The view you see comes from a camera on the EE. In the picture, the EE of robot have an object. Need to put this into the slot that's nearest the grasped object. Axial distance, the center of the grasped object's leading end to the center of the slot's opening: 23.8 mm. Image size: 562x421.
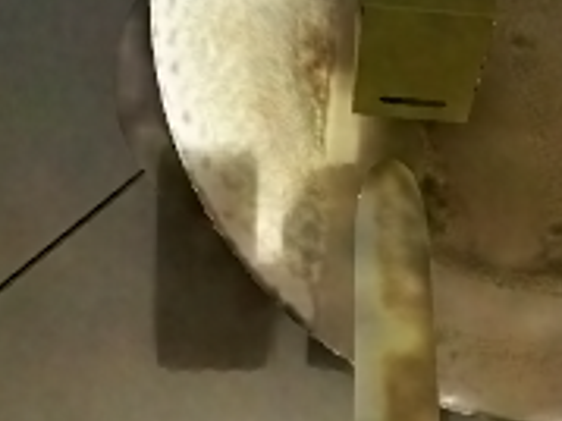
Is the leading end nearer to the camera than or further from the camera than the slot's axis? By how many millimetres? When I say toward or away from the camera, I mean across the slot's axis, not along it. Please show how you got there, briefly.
Leading end at x=390, y=159, slot at x=413, y=102
Gap along the axis ≈ 23.8 mm
Pushed straight in, it lands at x=389, y=97
Its miss has a component of 6.1 px nearer to the camera
Scale that way ≈ 3.36 px/mm
Offset = 6.1 / 3.36 = 1.8 mm
So: 1.8 mm nearer
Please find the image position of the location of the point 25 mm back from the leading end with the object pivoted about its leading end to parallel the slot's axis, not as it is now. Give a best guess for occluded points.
x=390, y=233
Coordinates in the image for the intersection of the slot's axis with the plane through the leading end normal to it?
x=414, y=163
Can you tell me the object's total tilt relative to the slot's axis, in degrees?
0
